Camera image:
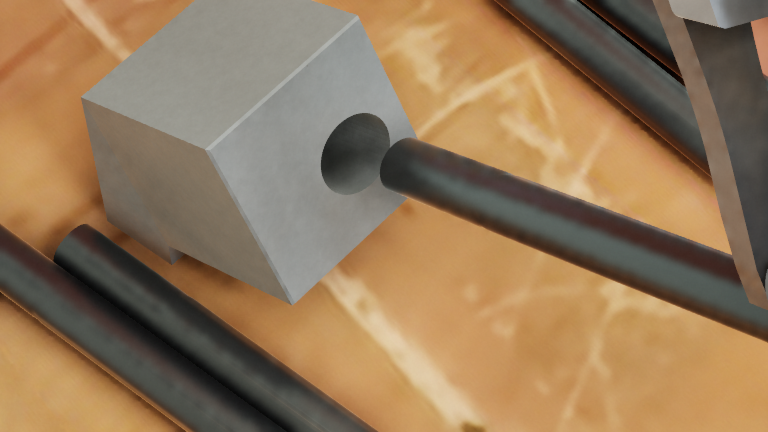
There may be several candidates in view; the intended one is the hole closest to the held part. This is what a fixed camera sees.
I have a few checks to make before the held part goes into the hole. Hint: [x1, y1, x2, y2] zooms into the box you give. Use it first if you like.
[290, 0, 550, 260]
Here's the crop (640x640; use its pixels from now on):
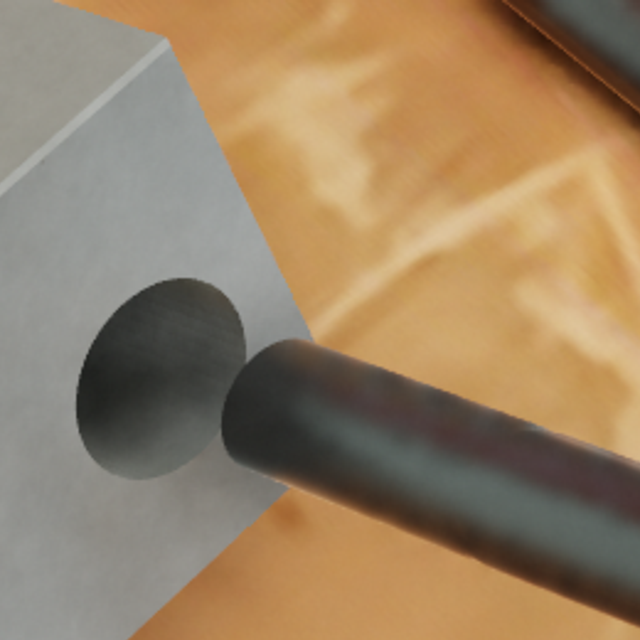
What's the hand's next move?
It's lined up and straight, so push it straight in.
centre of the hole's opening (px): (161, 379)
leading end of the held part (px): (278, 405)
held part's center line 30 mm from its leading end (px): (534, 503)
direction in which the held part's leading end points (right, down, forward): [-0.62, -0.26, 0.74]
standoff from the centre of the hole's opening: 0.0123 m
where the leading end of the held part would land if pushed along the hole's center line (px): (179, 366)
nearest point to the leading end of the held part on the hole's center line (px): (260, 418)
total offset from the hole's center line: 0.0019 m
